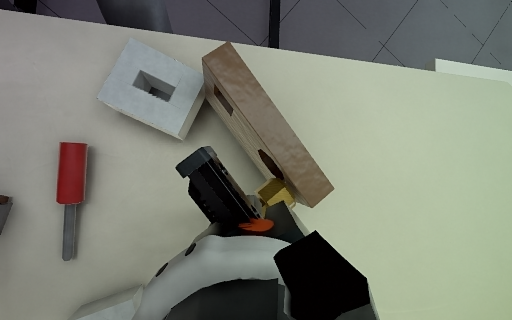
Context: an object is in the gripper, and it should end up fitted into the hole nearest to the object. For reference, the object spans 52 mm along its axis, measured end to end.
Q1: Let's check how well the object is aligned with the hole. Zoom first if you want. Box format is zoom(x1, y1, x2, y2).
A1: zoom(240, 120, 380, 260)
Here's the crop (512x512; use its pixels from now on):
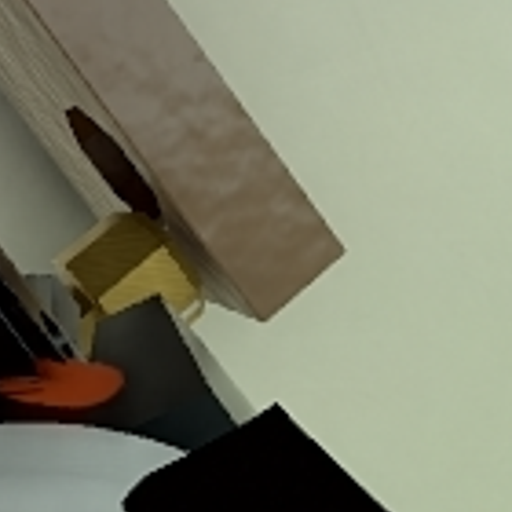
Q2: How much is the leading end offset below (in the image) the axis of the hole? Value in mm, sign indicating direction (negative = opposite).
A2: 20.7
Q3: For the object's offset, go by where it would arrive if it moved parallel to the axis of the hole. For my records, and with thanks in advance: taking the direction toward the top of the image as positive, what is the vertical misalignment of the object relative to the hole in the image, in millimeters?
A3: -20.7 mm
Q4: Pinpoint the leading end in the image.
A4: (167, 253)
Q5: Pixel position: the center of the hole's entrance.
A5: (113, 168)
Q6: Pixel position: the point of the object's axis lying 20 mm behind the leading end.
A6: (94, 314)
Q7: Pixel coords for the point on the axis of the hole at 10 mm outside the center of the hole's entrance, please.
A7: (77, 197)
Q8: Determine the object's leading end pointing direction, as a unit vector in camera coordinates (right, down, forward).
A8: [0.78, -0.60, 0.21]
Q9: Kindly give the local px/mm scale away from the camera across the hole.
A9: 1.1
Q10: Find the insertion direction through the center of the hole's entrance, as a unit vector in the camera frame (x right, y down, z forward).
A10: [0.78, -0.60, 0.18]
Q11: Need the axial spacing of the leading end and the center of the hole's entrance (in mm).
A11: 2.2 mm
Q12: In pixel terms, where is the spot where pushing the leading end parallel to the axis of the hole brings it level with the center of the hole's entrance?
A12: (175, 246)
